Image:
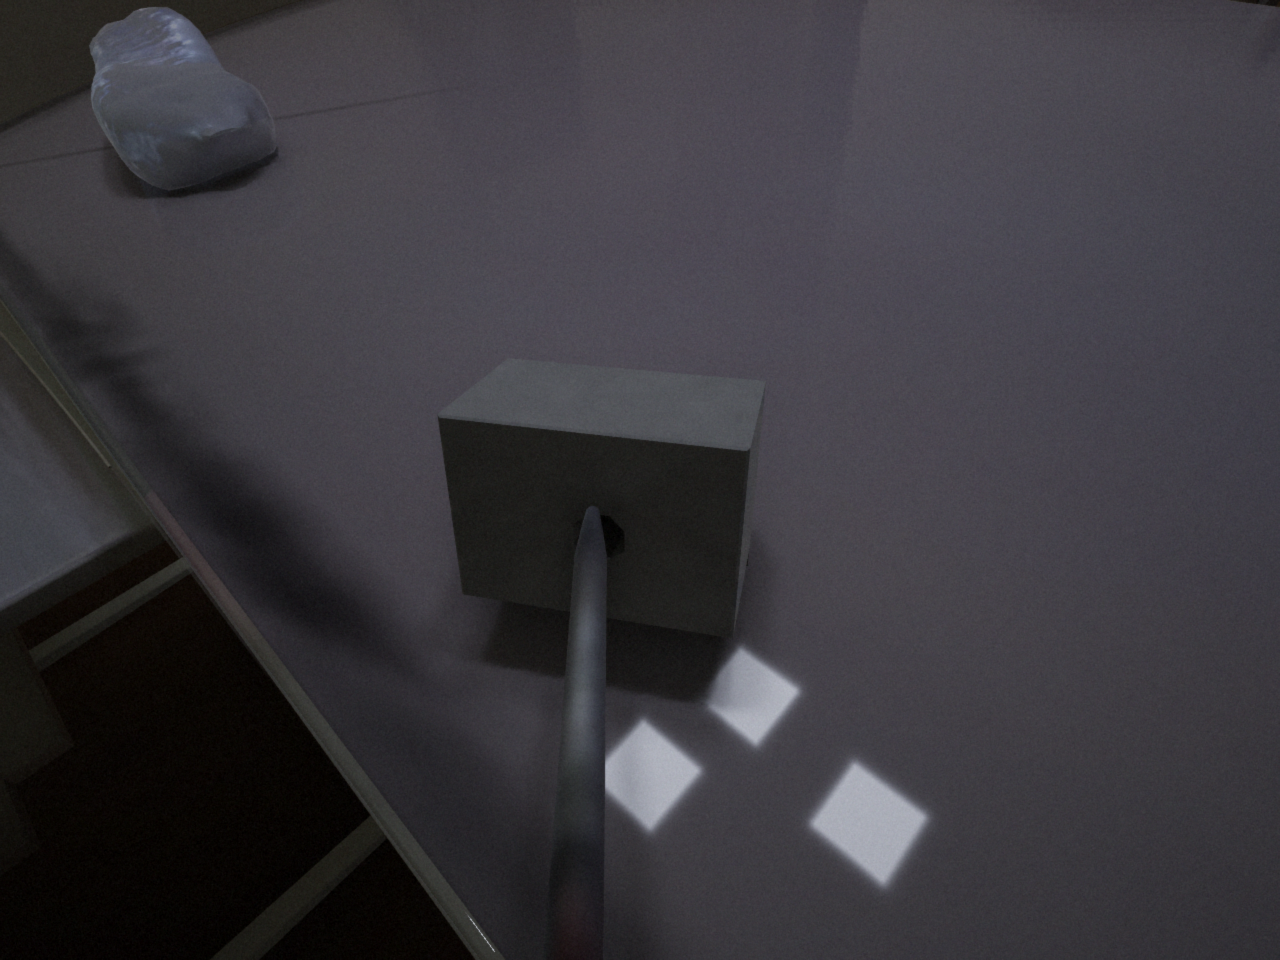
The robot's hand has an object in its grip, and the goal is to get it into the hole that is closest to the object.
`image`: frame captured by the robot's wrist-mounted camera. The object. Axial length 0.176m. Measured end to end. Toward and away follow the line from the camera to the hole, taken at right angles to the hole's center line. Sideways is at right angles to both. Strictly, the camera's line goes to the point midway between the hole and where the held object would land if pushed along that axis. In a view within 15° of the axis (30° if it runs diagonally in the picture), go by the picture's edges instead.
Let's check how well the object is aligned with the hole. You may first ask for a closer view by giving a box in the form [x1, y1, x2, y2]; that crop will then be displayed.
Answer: [500, 390, 720, 610]
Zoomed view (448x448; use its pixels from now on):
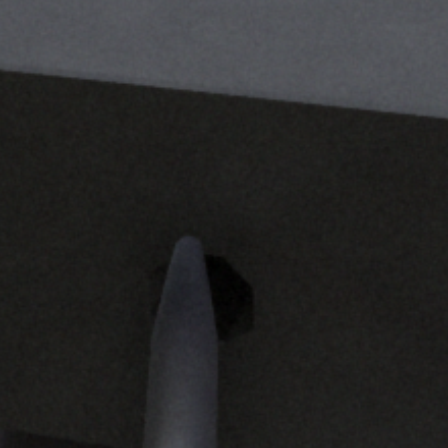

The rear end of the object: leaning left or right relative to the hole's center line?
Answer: Right

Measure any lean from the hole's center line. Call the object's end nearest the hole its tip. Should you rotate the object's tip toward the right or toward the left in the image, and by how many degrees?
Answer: Toward the right, 15°

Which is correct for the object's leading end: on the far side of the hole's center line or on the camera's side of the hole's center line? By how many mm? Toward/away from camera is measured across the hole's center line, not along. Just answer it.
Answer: Camera's side, 8 mm

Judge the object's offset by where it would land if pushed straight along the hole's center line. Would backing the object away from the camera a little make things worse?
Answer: No

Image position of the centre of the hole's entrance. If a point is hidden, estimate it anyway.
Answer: [201, 301]

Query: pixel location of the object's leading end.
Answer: [188, 245]

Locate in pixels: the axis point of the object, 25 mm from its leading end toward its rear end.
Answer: [183, 396]

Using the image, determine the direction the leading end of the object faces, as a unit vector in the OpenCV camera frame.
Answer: [-0.04, -0.49, 0.87]

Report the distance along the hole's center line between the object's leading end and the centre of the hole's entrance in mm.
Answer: 4 mm

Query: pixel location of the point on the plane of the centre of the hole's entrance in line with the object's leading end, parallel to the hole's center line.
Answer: [199, 226]
